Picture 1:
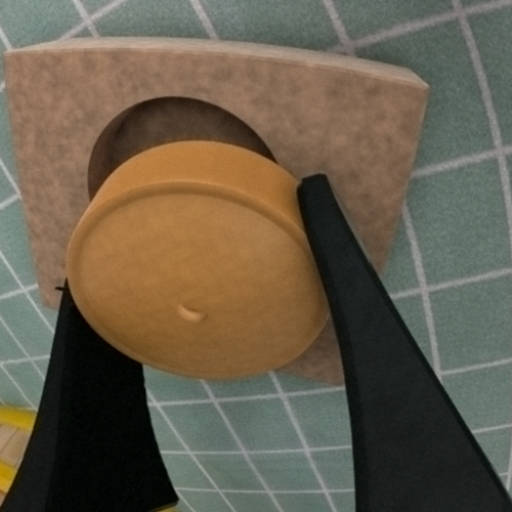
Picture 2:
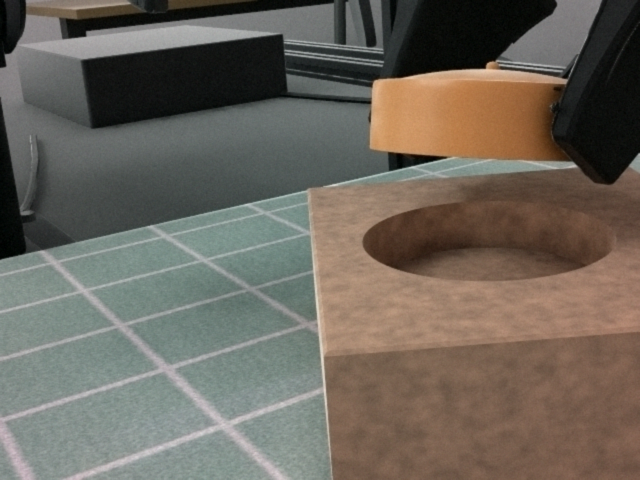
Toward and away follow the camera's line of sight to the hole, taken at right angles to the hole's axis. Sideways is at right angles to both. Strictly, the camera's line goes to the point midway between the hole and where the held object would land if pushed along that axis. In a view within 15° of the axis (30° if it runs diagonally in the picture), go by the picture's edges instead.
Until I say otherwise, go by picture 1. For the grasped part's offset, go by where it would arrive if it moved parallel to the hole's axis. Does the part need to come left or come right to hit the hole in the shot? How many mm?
Left, 13 mm
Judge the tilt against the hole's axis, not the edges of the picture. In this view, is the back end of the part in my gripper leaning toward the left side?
No
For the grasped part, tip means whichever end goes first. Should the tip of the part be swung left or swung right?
It should be swung right.
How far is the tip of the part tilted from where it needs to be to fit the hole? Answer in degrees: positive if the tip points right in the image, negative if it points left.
-11.9°
